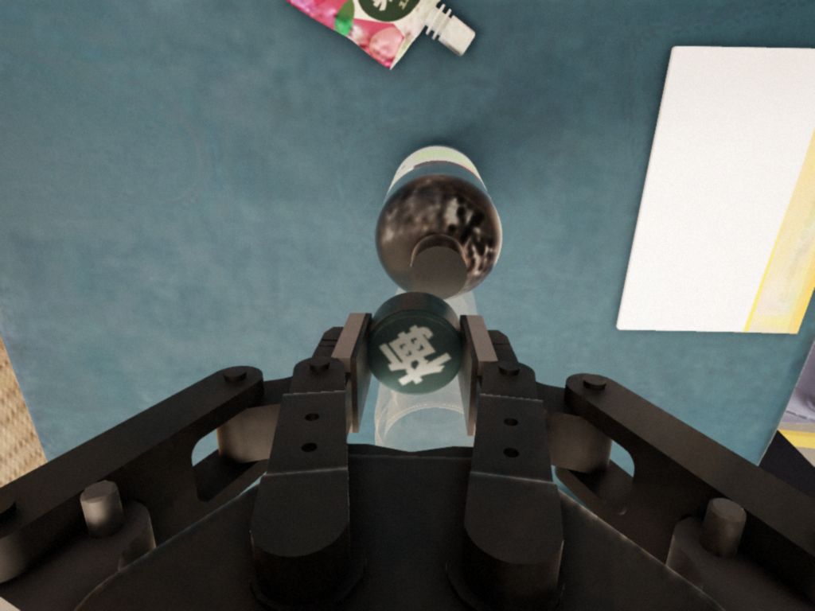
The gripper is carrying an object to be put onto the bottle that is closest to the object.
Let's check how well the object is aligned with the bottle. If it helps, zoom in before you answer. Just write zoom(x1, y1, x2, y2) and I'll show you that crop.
zoom(300, 200, 510, 410)
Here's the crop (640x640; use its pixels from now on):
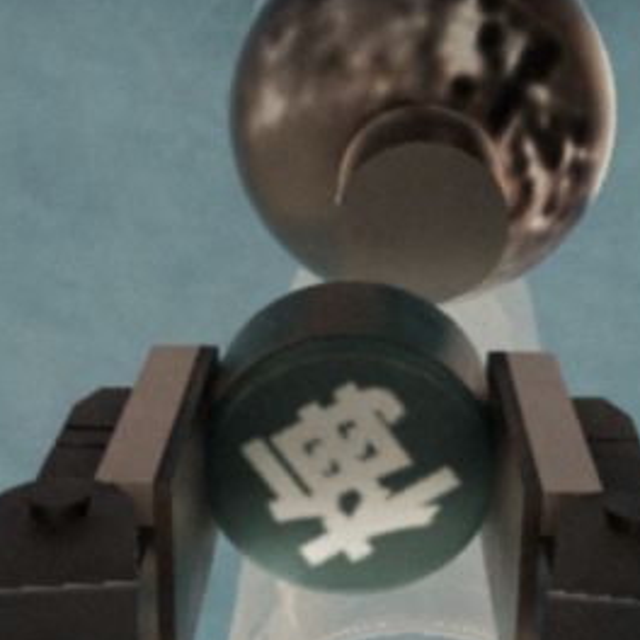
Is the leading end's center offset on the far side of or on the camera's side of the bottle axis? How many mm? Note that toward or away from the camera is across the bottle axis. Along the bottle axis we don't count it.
2 mm to the far side
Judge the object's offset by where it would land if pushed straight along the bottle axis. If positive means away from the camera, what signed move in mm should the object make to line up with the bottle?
-2 mm
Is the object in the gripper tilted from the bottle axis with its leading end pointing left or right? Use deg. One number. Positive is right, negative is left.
-1
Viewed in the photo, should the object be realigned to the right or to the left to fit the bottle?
Right
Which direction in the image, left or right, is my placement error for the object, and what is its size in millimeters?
Left, 8 mm
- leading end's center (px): [351, 405]
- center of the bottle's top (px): [422, 225]
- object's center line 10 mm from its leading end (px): [350, 452]
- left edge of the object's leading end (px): [214, 403]
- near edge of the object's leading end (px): [352, 278]
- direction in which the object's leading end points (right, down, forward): [0.03, -0.42, 0.91]
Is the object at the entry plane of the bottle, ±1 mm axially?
no
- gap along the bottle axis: 50 mm
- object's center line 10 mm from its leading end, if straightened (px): [348, 451]
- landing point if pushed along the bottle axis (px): [363, 236]
